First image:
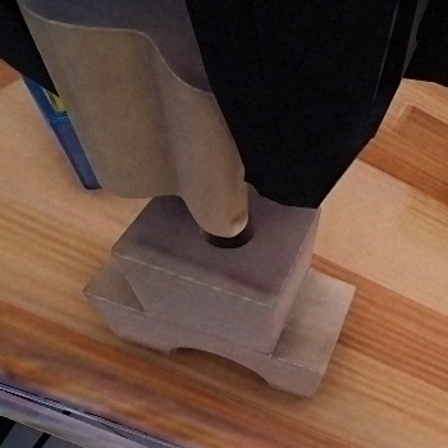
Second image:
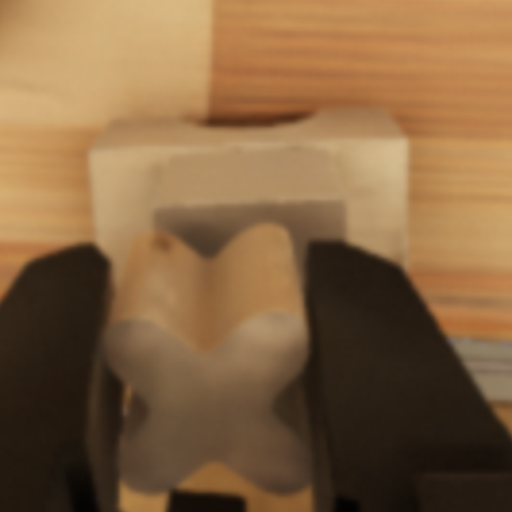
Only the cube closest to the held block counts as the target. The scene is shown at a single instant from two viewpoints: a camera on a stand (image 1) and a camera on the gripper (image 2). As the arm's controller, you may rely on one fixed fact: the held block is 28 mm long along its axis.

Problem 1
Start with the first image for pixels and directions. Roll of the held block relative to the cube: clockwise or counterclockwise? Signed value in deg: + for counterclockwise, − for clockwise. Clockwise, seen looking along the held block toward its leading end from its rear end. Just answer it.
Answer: 0.5

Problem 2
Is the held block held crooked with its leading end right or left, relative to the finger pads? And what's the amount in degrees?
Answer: Right, 0.1 degrees

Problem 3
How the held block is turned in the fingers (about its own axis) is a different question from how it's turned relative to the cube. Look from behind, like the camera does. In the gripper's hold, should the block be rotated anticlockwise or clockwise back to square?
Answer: It should be rotated clockwise by 1.8 degrees.

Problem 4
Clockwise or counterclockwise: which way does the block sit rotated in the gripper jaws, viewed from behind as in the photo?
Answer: Counterclockwise

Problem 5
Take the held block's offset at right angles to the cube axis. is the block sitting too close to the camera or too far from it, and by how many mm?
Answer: too far from the camera, 5 mm

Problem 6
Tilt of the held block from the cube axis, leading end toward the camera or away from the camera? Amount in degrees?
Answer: Away, 0.9 degrees
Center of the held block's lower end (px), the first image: (199, 169)
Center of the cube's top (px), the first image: (228, 223)
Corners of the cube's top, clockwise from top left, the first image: (189, 148), (323, 203), (273, 308), (104, 249)
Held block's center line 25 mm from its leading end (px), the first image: (179, 29)
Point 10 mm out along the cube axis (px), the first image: (225, 189)
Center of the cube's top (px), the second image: (251, 288)
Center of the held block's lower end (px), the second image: (212, 303)
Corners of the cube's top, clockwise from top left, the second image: (150, 204), (347, 196), (350, 369), (164, 371)
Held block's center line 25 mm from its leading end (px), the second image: (210, 395)
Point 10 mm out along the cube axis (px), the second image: (252, 316)
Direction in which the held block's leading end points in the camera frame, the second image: [0.09, -0.27, 0.96]
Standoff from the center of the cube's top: 10 mm
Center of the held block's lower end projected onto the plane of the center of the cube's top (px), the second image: (215, 276)
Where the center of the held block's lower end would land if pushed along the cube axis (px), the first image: (205, 205)
